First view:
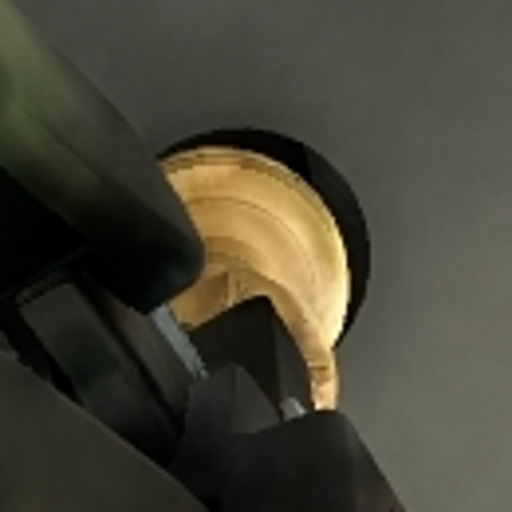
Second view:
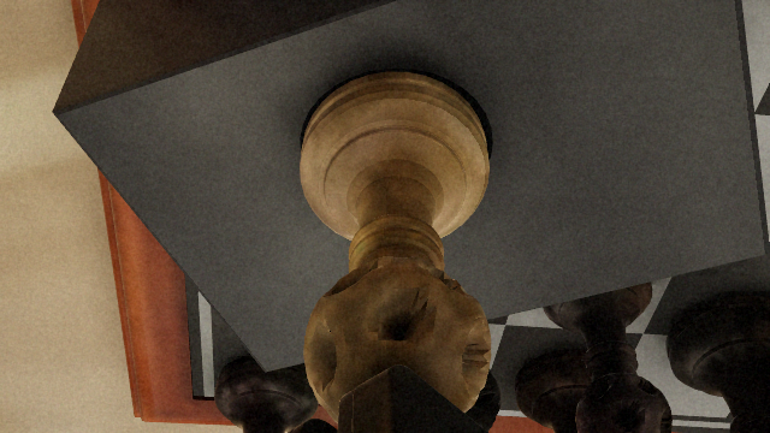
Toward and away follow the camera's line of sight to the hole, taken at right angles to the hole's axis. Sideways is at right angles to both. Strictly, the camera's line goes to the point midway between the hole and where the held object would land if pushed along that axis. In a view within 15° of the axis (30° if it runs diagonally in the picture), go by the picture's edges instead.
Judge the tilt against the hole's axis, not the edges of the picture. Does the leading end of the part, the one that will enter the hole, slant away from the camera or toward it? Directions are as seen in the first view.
away
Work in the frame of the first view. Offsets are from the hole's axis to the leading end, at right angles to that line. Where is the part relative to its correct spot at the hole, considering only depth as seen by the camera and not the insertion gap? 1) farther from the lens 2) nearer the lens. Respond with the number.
2
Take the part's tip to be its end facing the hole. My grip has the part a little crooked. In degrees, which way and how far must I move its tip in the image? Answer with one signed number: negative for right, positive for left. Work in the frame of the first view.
6°
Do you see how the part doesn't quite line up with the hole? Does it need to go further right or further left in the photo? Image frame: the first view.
It needs to go further right.
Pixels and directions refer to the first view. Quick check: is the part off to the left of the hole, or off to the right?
It's off to the left.
